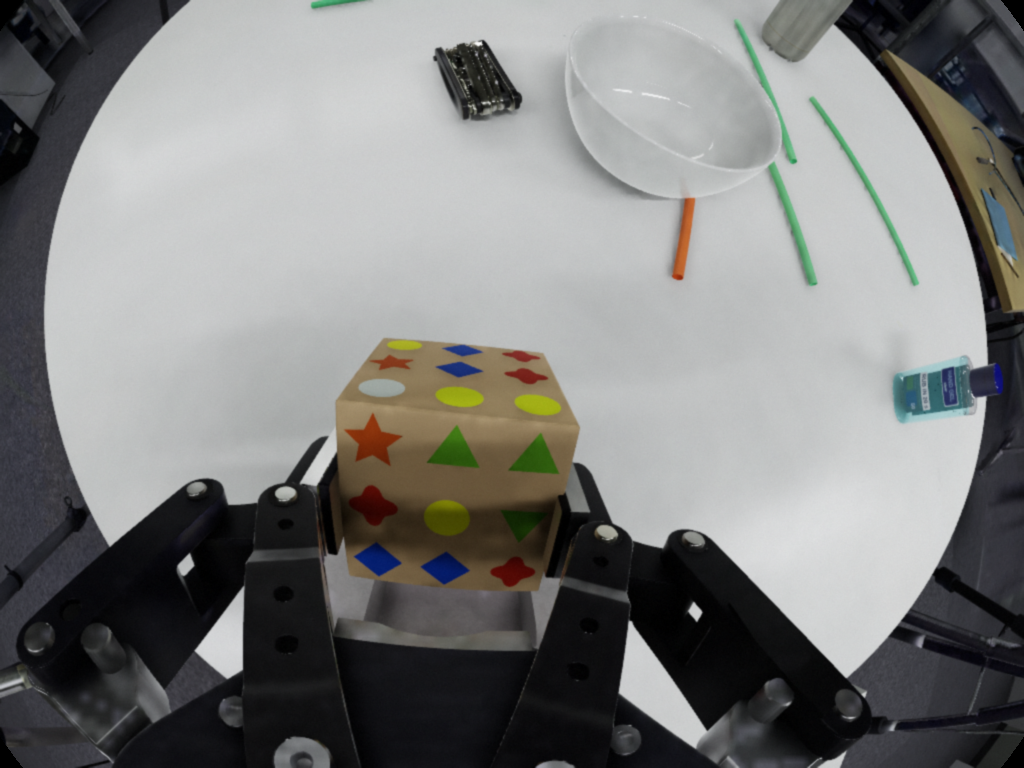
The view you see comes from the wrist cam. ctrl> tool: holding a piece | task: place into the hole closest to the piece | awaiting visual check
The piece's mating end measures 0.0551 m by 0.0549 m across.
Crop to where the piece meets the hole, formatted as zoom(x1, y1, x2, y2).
zoom(240, 240, 760, 760)
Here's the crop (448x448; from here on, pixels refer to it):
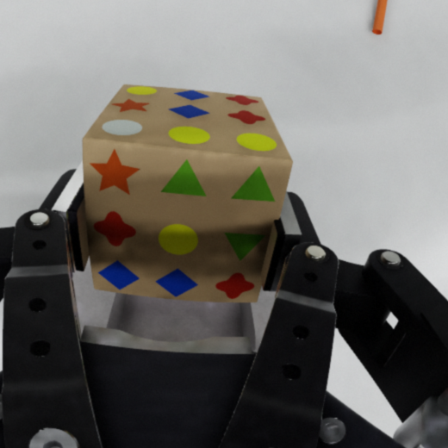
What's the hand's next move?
Tilt the piece's rear end 5° to the far side, pivoting on its leading end. Shift the piece 0.23 cm right. Then slide it straight in.
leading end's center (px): (180, 249)
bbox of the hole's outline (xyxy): [102, 252, 258, 351]
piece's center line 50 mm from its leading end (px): (187, 125)
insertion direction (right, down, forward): [-0.12, 0.96, 0.27]
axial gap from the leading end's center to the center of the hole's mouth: 2.57 cm
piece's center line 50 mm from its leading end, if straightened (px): (189, 121)
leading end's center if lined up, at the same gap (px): (186, 249)
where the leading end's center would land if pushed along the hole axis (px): (177, 298)
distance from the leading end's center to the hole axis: 0.23 cm
